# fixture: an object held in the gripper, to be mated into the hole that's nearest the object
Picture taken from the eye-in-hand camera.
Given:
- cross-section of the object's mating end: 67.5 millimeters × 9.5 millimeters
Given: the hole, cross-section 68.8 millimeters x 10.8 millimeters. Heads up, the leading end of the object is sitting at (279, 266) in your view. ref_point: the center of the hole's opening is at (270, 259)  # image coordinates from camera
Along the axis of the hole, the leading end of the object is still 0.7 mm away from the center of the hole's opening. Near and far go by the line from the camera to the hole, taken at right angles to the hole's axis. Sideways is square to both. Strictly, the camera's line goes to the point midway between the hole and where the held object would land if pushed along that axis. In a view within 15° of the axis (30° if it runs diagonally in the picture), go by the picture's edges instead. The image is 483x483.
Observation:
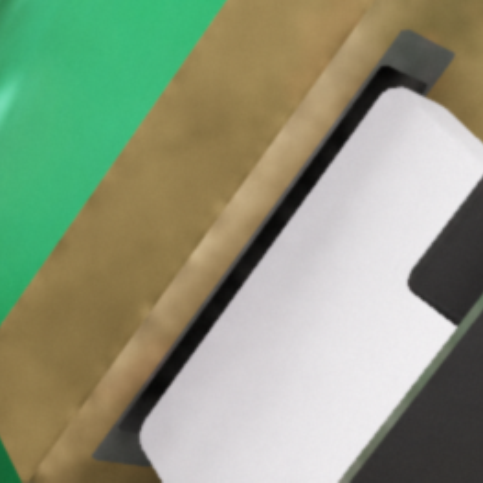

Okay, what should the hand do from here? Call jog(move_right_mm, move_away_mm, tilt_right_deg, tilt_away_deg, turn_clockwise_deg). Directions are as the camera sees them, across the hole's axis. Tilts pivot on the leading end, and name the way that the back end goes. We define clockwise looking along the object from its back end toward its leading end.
jog(-0.4, -1.8, -1, 0, 0)
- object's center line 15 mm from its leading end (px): (331, 333)
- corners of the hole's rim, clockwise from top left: (383, 63), (429, 85), (167, 438), (115, 429)
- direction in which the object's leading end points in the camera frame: [-0.50, -0.51, 0.70]
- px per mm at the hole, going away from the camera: 4.3
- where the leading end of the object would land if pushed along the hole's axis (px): (277, 264)
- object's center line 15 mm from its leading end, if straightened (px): (330, 333)
